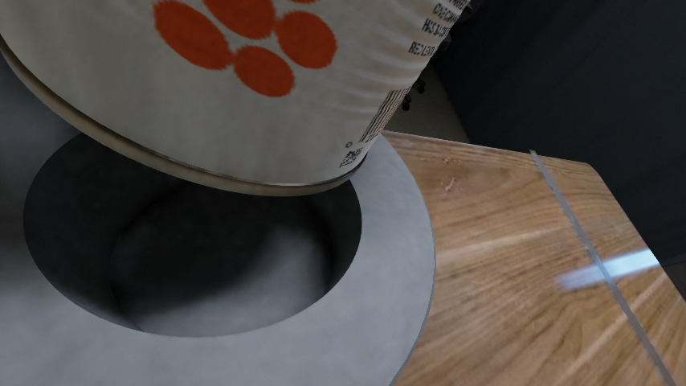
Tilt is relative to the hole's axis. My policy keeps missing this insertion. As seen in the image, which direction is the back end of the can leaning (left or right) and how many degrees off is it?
Right, 8 degrees
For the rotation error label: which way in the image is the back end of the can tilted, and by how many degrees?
Right, 8°
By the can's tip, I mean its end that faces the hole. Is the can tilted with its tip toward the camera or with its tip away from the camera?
It's tilted 4° with its tip toward the camera.
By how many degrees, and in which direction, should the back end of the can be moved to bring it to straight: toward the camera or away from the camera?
4°, toward the camera
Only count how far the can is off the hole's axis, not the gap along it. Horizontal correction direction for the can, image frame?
left
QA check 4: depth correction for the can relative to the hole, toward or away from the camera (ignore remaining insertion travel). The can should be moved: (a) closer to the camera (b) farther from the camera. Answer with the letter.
a
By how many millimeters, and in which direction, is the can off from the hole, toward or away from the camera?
23.0 mm away from the camera
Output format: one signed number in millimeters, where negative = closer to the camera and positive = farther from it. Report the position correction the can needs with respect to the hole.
-23.0
